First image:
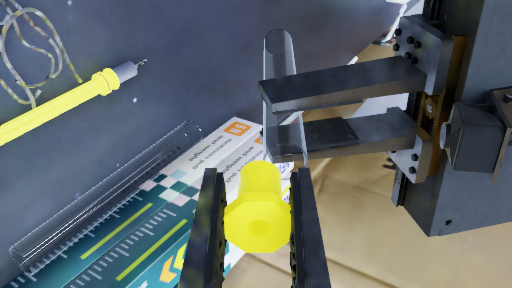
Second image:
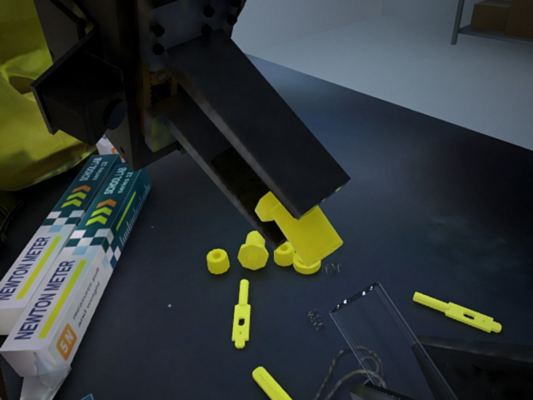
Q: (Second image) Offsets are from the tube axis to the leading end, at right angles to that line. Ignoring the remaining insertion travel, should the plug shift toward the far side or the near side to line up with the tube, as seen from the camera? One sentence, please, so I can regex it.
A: It should shift toward the near side.
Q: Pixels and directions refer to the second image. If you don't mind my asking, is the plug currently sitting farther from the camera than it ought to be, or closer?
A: farther
